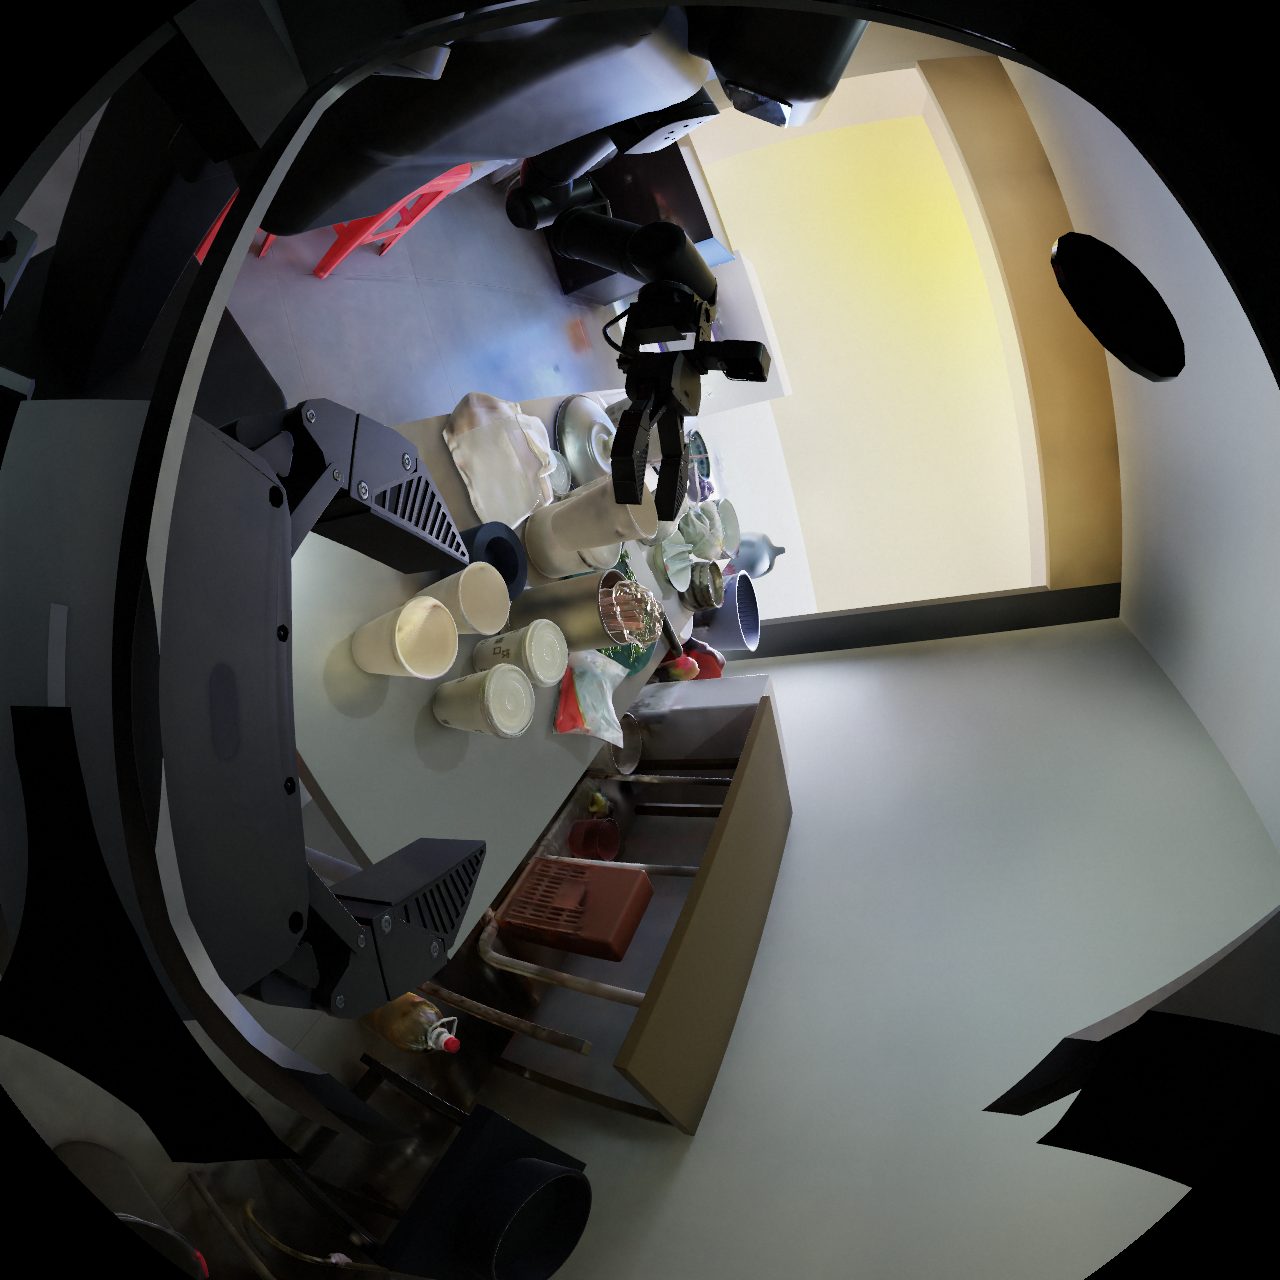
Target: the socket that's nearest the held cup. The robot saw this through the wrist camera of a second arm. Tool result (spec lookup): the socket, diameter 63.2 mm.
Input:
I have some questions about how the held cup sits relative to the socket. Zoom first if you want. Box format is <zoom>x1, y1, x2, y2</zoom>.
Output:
<zoom>450, 450, 660, 660</zoom>
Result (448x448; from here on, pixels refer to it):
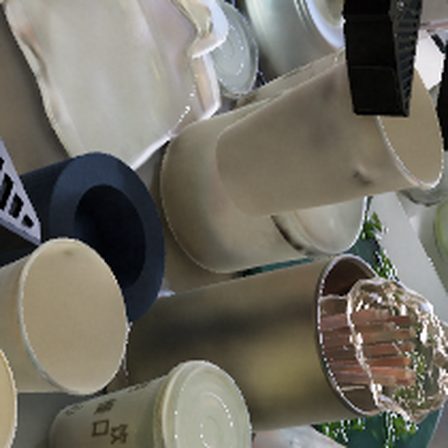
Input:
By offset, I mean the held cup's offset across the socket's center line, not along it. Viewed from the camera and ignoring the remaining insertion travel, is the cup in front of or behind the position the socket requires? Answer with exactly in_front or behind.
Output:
behind
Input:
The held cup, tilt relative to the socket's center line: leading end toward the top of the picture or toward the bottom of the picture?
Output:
Down
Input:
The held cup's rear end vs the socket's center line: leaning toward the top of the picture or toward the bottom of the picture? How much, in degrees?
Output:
Up, 6 deg
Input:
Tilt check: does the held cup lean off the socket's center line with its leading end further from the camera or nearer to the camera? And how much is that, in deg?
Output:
Nearer, 3 deg
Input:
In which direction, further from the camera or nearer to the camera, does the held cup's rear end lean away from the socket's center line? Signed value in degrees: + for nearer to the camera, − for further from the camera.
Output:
-3
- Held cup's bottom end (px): [244, 172]
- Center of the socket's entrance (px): [111, 237]
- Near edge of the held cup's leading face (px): [219, 177]
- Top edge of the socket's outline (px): [97, 184]
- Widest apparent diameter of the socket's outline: 108 px
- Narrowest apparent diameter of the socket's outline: 69 px
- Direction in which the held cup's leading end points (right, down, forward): [-0.88, 0.21, 0.43]
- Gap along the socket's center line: 97.0 mm
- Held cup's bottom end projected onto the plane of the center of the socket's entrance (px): [109, 208]
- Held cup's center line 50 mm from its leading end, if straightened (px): [324, 152]
